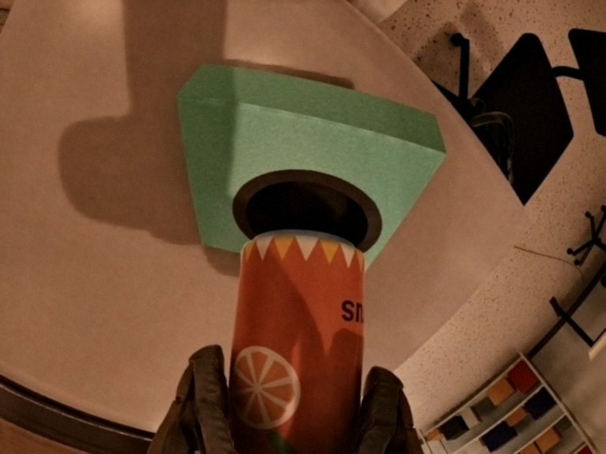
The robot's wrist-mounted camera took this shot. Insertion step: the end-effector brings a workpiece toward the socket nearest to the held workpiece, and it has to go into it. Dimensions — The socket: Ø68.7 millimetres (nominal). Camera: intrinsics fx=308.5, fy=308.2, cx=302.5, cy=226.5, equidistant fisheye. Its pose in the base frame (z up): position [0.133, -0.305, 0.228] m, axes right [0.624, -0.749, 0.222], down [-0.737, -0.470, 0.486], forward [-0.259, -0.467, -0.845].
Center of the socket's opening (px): (305, 224)
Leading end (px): (303, 245)
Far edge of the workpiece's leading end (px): (300, 258)
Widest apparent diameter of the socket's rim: 123 px
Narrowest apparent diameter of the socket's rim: 74 px
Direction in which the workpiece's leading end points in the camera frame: [0.06, -0.93, 0.35]
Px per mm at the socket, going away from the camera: 1.0
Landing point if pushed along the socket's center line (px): (306, 230)
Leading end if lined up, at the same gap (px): (303, 240)
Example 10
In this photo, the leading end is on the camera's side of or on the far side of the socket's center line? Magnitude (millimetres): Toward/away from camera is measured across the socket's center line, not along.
Far side, 5.1 mm
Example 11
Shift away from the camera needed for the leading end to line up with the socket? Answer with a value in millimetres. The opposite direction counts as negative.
-5.1
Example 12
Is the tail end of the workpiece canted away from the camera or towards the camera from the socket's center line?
Away
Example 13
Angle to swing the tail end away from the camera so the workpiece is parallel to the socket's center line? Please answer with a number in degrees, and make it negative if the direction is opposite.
-15
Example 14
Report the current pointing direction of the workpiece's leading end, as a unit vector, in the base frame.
[0.64, 0.23, -0.74]
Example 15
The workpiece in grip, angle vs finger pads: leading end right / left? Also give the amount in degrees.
Left, 2°
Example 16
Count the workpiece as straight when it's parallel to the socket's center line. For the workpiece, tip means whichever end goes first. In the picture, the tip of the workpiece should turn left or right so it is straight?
right
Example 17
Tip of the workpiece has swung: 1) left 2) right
1
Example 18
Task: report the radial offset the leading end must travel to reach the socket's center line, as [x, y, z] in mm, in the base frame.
[3.2, 3.5, 2.0]
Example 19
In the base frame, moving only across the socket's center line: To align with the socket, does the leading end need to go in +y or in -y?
+y
